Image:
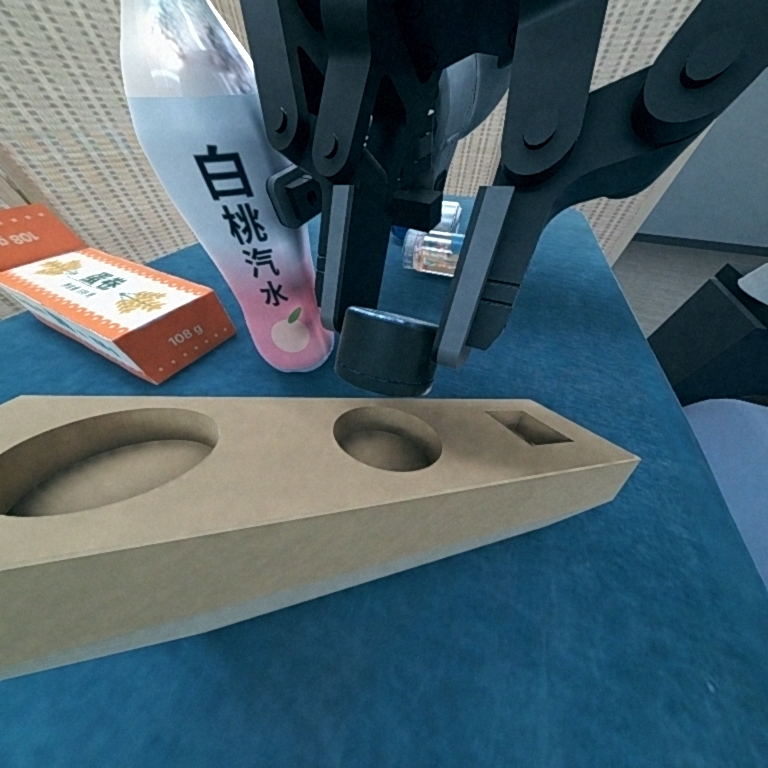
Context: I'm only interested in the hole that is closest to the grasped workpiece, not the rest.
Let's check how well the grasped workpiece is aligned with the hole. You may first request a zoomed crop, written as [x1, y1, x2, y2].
[260, 280, 510, 530]
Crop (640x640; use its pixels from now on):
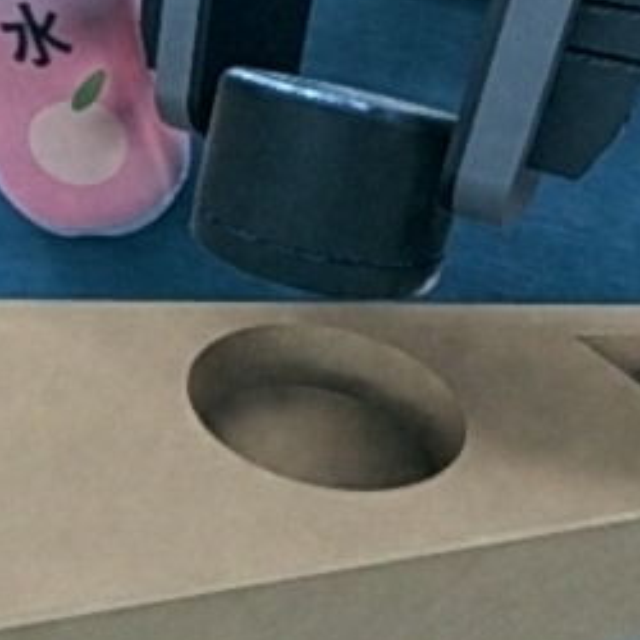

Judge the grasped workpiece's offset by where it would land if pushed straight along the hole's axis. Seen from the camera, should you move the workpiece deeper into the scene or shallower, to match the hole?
Shallower

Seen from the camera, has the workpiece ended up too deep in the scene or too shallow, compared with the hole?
Too deep

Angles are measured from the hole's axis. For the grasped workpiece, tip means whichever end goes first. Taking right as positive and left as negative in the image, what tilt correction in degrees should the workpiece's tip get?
2°

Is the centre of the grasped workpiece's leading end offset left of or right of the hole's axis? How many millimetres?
5.2 mm left

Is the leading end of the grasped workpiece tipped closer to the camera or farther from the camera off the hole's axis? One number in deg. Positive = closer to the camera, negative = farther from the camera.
3
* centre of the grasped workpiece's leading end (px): x=315, y=249
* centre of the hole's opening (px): x=328, y=390
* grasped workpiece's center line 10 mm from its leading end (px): x=332, y=170
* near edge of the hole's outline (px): x=314, y=486
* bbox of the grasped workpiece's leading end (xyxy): [190, 210, 437, 302]
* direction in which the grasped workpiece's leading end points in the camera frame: [-0.21, 0.92, 0.32]
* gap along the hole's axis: 18.0 mm
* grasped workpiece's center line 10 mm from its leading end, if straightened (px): x=330, y=170
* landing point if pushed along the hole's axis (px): x=291, y=373
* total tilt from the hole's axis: 3°
